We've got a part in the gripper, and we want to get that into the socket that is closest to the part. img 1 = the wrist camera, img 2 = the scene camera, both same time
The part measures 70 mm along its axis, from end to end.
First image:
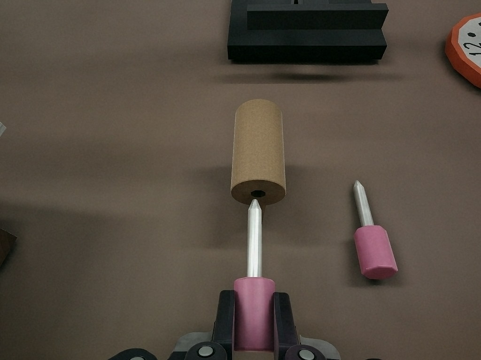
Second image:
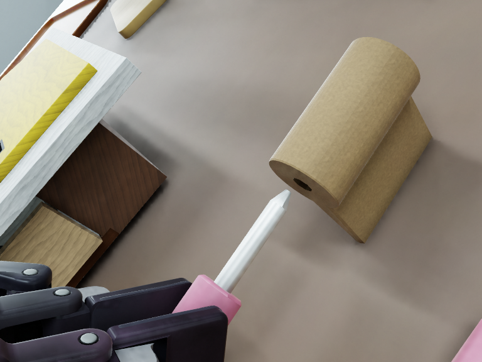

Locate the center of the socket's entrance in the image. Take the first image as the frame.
(258, 193)
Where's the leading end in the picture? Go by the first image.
(254, 199)
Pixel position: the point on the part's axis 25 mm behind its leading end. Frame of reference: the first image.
(254, 244)
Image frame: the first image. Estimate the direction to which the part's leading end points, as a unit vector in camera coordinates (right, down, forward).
[0.03, -0.85, 0.53]
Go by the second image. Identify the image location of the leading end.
(288, 190)
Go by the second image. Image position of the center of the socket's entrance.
(302, 184)
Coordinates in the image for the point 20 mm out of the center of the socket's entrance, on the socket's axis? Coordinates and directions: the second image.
(272, 229)
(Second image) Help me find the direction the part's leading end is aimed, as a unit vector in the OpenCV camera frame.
[0.57, -0.80, 0.17]
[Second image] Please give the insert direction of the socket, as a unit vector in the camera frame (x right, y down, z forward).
[0.57, -0.81, 0.16]
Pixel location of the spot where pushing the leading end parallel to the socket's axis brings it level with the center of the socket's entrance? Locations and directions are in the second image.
(296, 180)
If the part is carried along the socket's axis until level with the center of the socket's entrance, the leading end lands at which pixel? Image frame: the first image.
(254, 191)
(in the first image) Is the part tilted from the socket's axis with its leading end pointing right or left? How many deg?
left, 0.4°
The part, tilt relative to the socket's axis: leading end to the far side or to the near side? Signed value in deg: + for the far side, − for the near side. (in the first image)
0.5
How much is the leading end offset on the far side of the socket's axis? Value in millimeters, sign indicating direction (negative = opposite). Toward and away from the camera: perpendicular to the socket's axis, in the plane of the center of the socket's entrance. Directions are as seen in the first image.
-2.2
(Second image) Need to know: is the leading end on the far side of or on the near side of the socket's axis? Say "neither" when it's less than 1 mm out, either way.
neither
